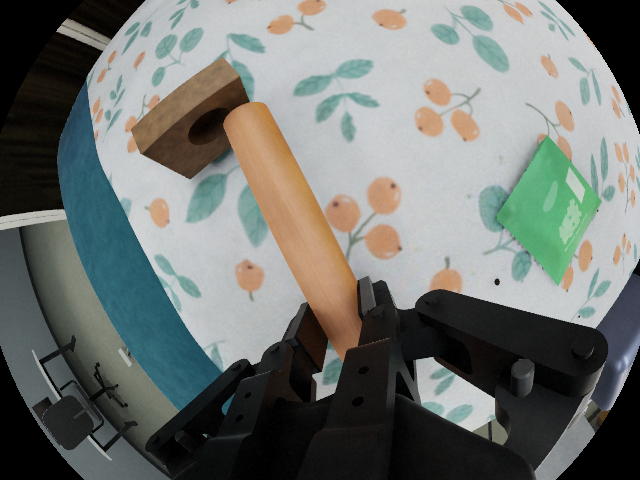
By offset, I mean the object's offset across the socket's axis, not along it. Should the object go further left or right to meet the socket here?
left
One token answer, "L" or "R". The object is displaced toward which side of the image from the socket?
R
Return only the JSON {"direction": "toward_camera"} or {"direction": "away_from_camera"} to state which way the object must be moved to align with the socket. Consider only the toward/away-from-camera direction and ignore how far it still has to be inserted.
{"direction": "toward_camera"}
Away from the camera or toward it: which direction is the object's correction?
Toward the camera.
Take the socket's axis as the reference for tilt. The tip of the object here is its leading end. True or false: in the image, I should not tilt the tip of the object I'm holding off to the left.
False
